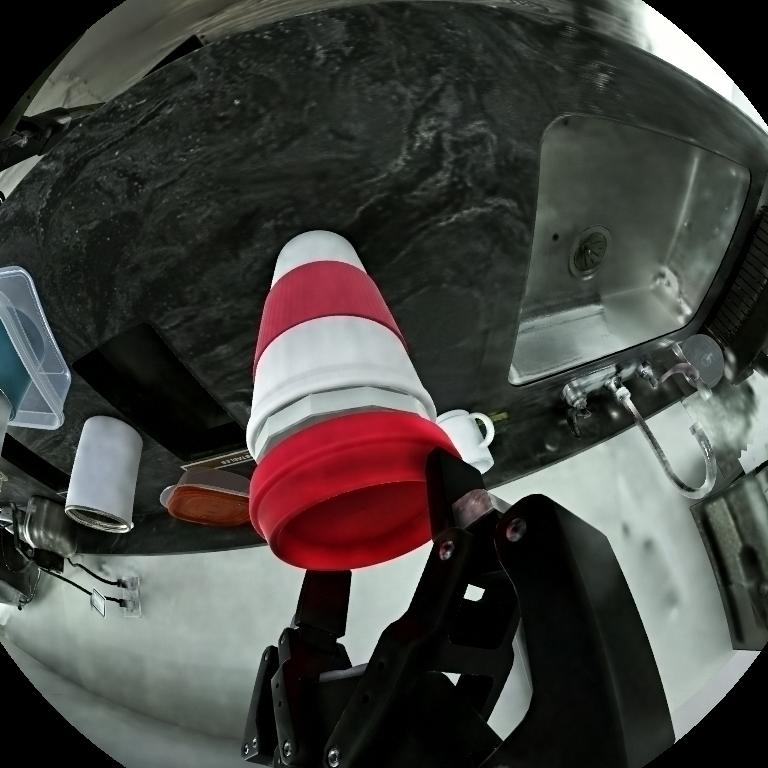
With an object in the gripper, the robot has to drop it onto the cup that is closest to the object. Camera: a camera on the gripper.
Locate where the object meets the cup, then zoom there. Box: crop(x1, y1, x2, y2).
crop(190, 280, 530, 620)
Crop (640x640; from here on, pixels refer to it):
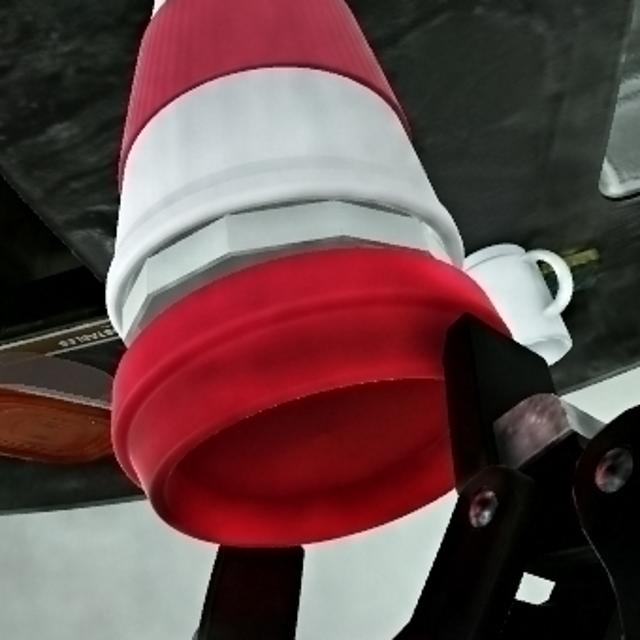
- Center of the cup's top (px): (296, 338)
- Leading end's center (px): (313, 392)
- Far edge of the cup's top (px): (308, 395)
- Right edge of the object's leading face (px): (494, 342)
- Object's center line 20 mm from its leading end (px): (335, 468)
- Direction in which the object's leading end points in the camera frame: [-0.28, -0.60, 0.74]
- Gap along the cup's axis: 14.5 mm
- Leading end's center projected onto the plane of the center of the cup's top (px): (302, 337)
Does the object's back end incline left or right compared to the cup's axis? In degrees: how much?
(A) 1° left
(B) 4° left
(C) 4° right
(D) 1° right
C
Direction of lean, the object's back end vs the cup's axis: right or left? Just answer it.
Right
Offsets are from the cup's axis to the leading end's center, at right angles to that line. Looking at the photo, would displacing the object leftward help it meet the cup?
Yes
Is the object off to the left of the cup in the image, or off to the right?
It's off to the right.
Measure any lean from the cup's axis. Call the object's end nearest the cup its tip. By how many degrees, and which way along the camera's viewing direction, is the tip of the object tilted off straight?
12° away from the camera
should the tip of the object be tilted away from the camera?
no
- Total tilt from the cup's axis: 12°
